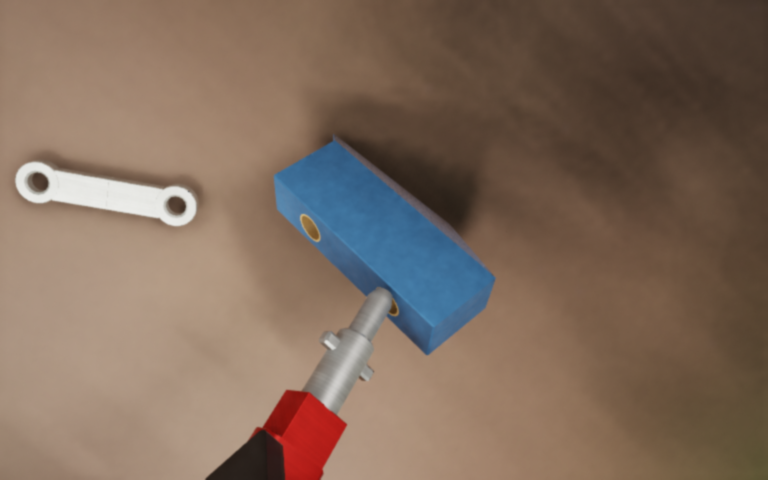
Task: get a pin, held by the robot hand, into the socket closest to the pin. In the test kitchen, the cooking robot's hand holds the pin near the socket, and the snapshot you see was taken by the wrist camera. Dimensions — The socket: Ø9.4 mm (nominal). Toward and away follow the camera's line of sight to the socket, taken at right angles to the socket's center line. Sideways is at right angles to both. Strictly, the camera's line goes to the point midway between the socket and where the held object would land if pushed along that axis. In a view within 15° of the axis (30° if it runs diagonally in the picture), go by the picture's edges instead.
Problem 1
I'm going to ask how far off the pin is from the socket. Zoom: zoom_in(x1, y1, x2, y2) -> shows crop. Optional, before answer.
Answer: zoom_in(310, 230, 440, 360)
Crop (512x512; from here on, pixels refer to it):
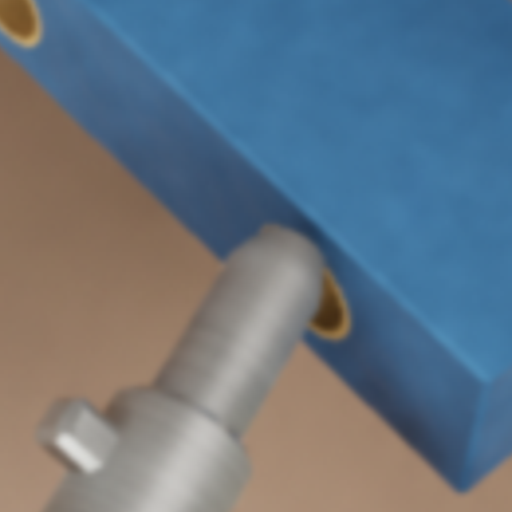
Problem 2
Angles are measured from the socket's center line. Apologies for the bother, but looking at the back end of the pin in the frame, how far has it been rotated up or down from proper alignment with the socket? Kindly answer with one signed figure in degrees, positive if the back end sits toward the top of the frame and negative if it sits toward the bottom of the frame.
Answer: -21°
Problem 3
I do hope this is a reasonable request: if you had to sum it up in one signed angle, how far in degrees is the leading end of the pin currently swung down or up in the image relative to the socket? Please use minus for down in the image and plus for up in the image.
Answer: +21°
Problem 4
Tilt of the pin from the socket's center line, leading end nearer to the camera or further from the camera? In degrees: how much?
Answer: 3 deg further
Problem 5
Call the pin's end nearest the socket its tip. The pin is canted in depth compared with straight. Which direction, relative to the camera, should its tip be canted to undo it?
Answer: Toward the camera
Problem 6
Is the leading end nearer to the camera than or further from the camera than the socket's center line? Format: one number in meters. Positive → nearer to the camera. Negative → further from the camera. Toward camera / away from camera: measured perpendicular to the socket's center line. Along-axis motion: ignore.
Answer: +0.0054
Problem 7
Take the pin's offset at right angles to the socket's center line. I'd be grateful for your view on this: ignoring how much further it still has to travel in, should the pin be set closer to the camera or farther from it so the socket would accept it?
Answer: farther
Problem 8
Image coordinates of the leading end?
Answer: (295, 246)
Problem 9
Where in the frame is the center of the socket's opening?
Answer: (302, 282)
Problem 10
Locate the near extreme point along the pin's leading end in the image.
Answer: (309, 234)
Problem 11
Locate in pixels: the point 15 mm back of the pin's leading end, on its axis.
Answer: (203, 400)
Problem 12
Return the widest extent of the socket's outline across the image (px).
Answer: 118
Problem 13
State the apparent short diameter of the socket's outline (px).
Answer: 47
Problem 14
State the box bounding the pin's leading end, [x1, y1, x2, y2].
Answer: [258, 219, 332, 272]
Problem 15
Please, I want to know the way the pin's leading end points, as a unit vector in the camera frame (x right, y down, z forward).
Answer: [0.46, -0.74, 0.49]
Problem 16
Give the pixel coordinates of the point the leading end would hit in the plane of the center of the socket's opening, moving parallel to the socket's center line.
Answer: (305, 238)
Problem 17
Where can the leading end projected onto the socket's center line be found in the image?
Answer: (292, 289)
